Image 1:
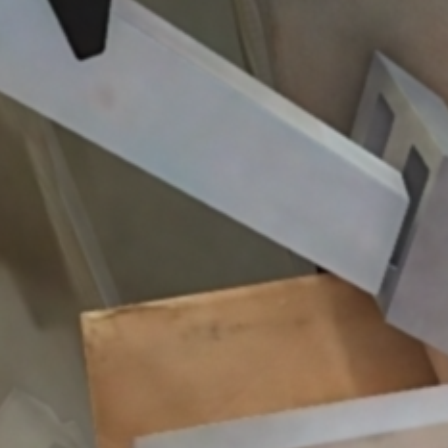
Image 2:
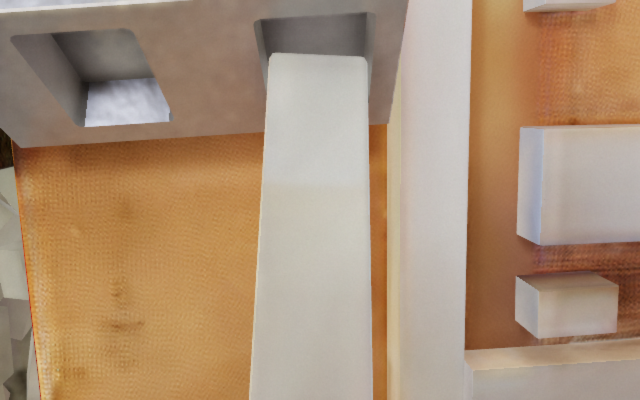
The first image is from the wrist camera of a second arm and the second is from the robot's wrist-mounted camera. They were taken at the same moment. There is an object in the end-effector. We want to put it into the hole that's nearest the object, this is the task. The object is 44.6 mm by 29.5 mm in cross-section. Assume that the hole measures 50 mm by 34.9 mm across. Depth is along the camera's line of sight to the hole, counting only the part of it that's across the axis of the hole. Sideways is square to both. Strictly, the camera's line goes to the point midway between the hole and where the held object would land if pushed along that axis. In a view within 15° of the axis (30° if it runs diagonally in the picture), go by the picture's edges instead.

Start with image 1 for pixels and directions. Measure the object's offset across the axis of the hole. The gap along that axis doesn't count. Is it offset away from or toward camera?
Away
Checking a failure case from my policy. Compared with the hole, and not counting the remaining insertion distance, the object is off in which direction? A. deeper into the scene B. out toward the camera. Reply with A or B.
A
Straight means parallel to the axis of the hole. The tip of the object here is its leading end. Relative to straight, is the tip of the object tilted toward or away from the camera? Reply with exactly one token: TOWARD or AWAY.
TOWARD
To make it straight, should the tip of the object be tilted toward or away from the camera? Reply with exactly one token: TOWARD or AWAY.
AWAY
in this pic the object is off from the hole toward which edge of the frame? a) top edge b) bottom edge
b
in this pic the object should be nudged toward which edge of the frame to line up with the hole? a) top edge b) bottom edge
a
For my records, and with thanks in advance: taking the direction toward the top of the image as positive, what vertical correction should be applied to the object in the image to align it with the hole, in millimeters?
+9.9 mm
